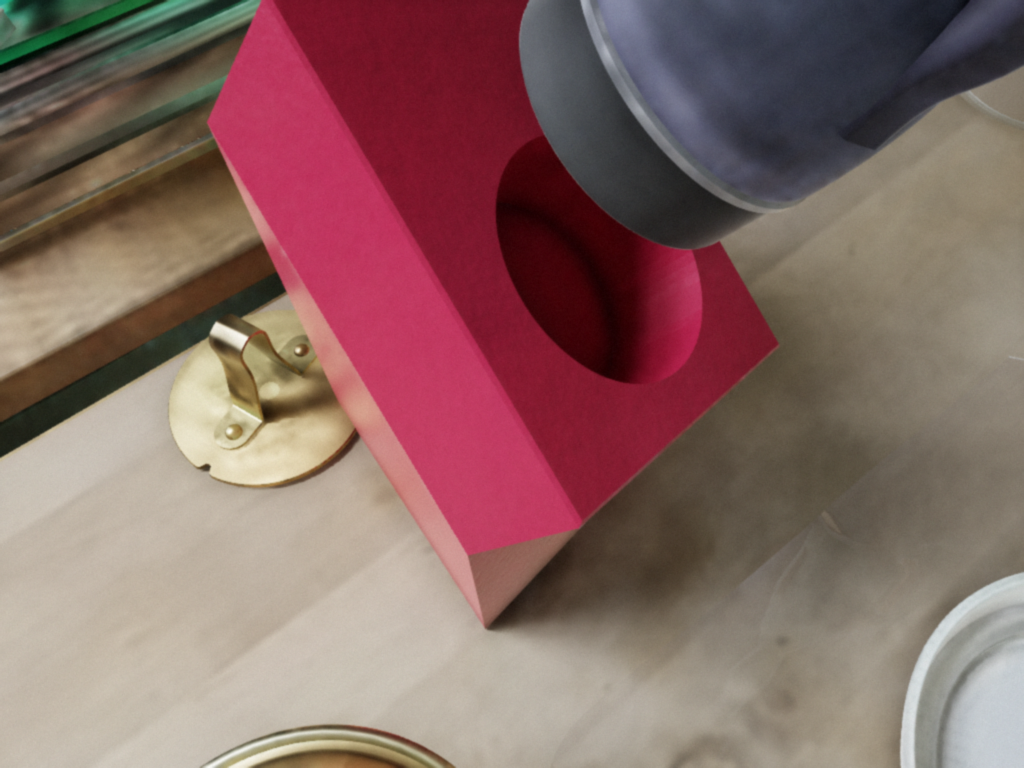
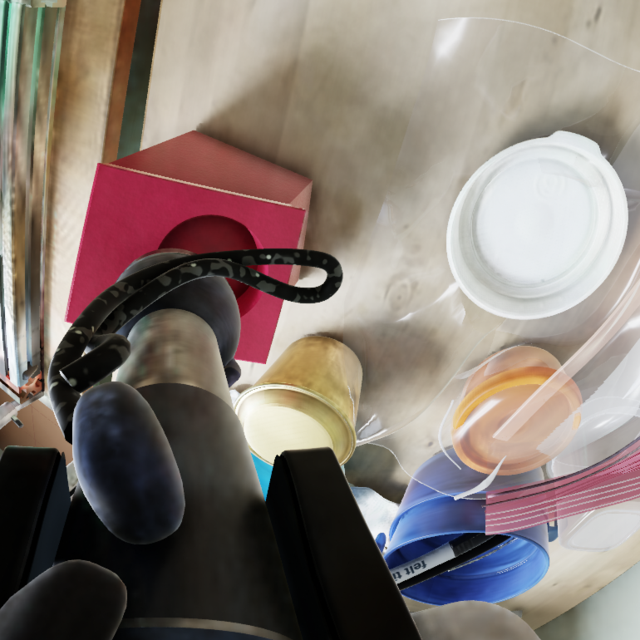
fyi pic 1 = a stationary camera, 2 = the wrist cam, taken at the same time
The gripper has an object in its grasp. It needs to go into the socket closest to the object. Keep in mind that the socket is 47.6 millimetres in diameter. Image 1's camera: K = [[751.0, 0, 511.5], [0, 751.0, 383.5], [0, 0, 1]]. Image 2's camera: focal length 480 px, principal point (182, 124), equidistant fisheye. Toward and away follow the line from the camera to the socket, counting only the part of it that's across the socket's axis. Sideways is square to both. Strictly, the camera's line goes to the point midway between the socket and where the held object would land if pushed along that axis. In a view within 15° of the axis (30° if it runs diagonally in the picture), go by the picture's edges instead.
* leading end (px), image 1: (637, 113)
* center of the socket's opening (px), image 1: (609, 254)
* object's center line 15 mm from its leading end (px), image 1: (721, 45)
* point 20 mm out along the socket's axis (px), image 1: (694, 198)
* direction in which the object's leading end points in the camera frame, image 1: [-0.58, 0.30, 0.76]
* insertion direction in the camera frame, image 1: [-0.57, 0.30, 0.77]
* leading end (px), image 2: (172, 304)
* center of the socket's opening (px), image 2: (211, 271)
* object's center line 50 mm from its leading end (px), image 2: (172, 355)
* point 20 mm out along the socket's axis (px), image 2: (214, 283)
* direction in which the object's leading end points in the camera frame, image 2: [-0.02, 0.09, 1.00]
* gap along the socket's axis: 25.1 mm
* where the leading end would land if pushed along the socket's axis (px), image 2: (172, 287)
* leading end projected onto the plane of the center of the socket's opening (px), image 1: (533, 200)

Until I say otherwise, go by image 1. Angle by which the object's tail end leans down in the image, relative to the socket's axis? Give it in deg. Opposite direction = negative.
1

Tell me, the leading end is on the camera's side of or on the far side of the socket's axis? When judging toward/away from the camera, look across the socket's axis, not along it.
camera's side

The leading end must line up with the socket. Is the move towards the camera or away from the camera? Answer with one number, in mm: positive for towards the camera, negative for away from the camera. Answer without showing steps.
-8.2
